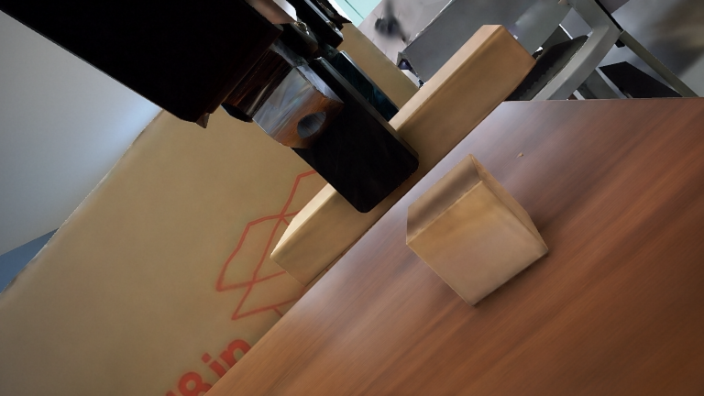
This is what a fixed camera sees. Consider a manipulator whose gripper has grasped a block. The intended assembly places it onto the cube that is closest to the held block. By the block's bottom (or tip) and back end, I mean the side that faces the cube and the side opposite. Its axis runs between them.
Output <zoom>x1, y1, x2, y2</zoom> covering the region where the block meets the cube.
<zoom>260, 0, 600, 340</zoom>
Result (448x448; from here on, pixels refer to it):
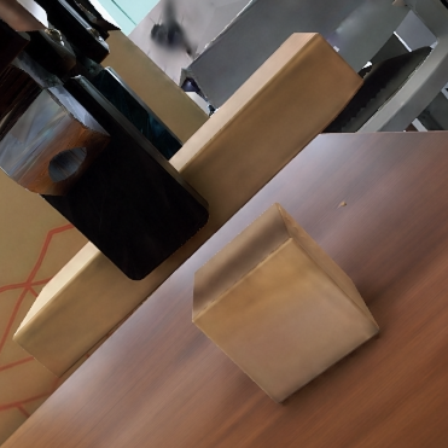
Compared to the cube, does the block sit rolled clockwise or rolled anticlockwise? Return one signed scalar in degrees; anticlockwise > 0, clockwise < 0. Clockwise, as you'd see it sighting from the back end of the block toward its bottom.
1
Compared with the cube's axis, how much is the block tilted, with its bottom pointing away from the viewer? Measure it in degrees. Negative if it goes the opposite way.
0
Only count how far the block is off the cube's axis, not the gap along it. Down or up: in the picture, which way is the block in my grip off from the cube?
down
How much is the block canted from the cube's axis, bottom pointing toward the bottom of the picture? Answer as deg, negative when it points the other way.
-1
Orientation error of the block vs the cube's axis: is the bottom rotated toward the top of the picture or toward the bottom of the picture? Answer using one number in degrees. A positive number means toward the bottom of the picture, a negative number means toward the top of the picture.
-1
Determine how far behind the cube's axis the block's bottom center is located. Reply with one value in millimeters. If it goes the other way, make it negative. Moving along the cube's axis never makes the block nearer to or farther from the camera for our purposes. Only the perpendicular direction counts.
-2
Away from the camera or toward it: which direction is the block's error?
Toward the camera.
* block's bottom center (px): (196, 231)
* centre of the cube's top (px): (235, 257)
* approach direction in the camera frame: [0.72, 0.68, 0.16]
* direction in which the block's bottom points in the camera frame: [0.73, 0.67, 0.16]
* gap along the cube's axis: 11 mm
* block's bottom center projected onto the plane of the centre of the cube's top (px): (230, 265)
